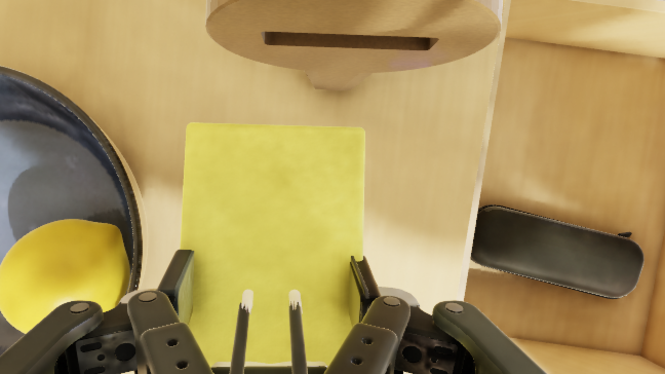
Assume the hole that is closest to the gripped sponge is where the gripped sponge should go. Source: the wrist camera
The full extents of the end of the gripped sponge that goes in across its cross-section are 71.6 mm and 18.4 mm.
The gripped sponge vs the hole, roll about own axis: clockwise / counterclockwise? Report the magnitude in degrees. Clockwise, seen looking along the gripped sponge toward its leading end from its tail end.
1° clockwise

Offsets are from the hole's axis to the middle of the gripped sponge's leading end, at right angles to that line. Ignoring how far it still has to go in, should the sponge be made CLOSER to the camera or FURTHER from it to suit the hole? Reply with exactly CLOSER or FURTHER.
FURTHER

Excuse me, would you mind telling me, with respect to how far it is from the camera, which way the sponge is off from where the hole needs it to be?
Too near the camera

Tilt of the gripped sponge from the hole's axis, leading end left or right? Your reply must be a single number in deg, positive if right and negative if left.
-1

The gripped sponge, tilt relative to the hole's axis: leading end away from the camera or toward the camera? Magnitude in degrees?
7° away

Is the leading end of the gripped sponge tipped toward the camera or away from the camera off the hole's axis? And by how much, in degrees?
7° away
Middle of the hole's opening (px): [348, 41]
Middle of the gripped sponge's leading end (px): [276, 128]
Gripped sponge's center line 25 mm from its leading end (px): [274, 189]
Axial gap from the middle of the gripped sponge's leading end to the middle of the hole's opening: 38 mm
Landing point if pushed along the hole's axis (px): [280, 34]
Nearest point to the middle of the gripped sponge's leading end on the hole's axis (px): [343, 133]
